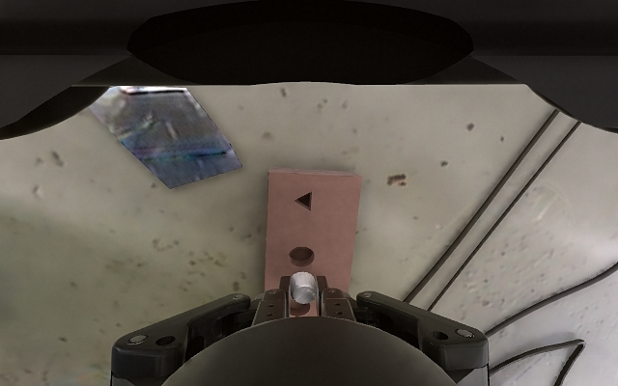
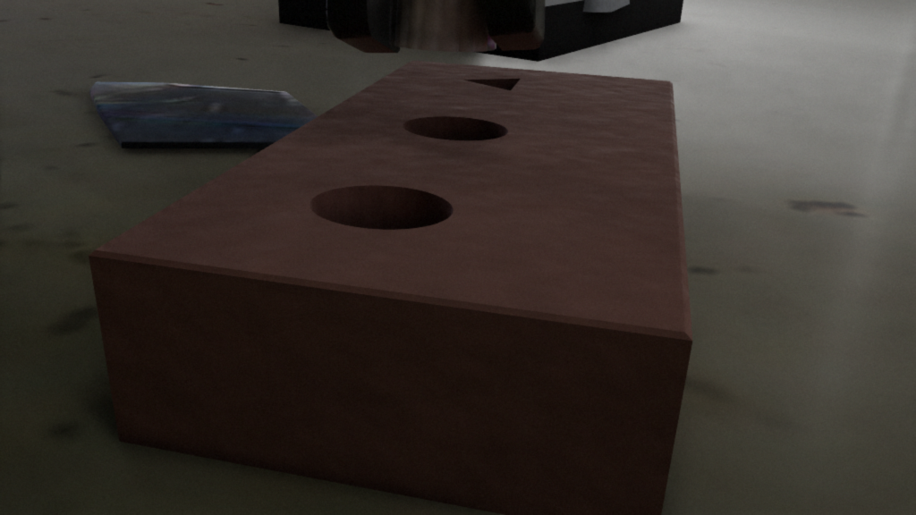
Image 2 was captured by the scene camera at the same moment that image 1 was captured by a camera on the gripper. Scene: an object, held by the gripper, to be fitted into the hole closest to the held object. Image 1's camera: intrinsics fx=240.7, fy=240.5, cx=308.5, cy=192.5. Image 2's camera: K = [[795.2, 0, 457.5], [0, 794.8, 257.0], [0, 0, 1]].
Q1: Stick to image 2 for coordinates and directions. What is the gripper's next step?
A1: Tilt the object's tail end 2.4 degrees to the near side, pivoting on its leading end. Move the object 2.9 mm right and 10.3 mm to the far side. Then slide it straight in.
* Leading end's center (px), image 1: [302, 281]
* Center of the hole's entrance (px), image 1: [301, 257]
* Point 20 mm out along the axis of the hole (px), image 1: [304, 270]
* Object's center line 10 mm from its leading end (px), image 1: [303, 289]
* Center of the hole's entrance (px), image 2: [455, 128]
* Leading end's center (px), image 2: [441, 45]
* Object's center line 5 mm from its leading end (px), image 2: [442, 15]
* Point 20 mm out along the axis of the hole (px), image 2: [459, 20]
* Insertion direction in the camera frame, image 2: [-0.04, 0.91, 0.41]
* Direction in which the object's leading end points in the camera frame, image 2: [-0.04, 0.93, 0.37]
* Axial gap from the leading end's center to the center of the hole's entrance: 17.1 mm
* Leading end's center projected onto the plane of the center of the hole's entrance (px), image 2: [438, 142]
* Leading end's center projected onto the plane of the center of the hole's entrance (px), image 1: [300, 269]
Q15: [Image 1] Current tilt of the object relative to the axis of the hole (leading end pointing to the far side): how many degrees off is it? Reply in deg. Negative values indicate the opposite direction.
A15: 2.4
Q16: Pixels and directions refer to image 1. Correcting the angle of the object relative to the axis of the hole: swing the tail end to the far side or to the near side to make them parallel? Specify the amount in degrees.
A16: Far side, 2.4 degrees
